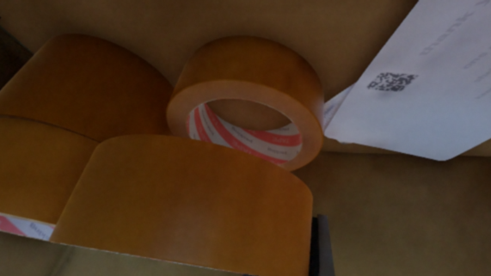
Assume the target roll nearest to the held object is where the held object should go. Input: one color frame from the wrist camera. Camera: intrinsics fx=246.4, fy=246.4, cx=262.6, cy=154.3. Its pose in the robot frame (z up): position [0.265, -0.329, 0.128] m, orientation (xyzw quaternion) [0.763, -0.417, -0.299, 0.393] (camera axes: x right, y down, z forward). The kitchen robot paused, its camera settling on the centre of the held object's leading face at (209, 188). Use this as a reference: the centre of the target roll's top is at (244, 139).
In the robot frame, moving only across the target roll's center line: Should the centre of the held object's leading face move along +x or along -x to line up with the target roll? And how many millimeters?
-x, 12.0 mm
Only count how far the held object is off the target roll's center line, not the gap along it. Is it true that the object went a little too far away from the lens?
No
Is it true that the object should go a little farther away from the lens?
Yes
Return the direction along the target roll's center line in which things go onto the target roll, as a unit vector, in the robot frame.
[0.00, 0.00, -1.00]
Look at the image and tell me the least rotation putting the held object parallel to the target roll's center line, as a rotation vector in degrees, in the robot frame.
[-1, 4, 0]
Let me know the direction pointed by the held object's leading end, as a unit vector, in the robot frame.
[0.07, 0.02, -1.00]
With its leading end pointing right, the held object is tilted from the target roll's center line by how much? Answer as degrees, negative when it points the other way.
0
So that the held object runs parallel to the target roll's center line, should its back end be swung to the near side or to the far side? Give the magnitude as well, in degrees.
Near side, 4 deg
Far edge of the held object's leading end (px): (207, 209)
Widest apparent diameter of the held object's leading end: 222 px
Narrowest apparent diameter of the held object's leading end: 67 px
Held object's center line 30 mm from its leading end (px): (192, 251)
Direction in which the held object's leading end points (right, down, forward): [0.15, -0.88, 0.44]
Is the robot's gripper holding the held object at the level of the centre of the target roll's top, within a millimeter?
No
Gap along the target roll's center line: 43.8 mm
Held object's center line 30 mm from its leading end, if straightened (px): (192, 251)
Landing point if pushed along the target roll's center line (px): (227, 120)
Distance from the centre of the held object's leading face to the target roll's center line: 20.6 mm
